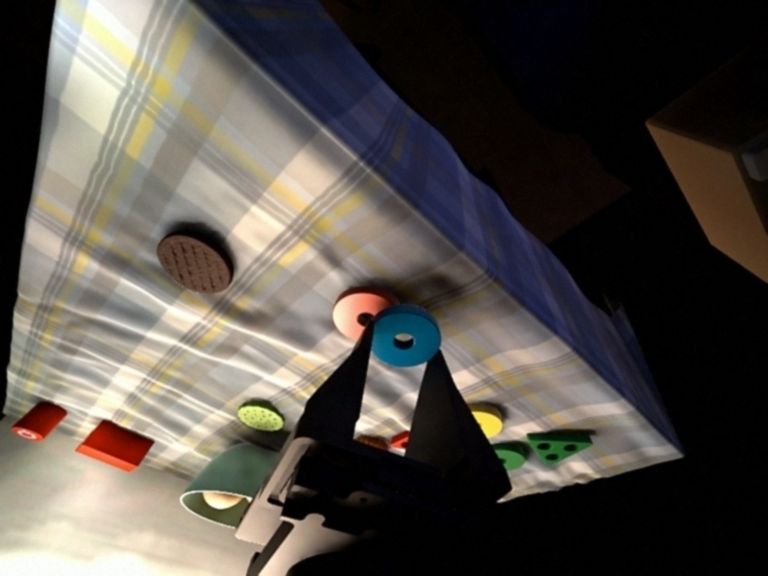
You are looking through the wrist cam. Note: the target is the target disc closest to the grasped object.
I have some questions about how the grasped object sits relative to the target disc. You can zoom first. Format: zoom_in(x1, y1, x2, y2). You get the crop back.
zoom_in(290, 220, 560, 490)
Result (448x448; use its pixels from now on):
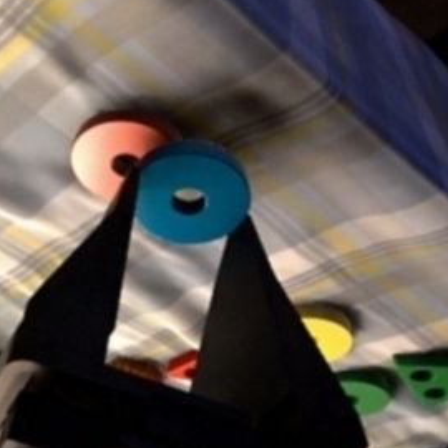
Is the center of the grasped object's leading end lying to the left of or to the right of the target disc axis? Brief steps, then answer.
Leading end at [188, 187], target disc at [127, 166]
Gap along the axis ≈ 6.2 mm
Pushed straight on, it lands at [189, 175]
Its miss has a component of 62.8 px to the right
Scale that way ≈ 2.59 px/mm
Offset = 62.8 / 2.59 = 24.2 mm
Answer: Right
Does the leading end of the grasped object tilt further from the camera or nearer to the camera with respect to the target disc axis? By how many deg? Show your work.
If it were straight, the grasped object would be seen about 46° from end-on
It's seen about 42° from end-on
Its tail end leans 46 - 42 = 4° nearer to the camera, so its leading end points further from the camera
Answer: 4° further
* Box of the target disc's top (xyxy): [70, 120, 185, 205]
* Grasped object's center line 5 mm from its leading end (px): [188, 196]
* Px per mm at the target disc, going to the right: 2.6
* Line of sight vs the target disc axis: 45°
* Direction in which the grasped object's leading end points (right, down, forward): [0.06, -0.55, 0.83]
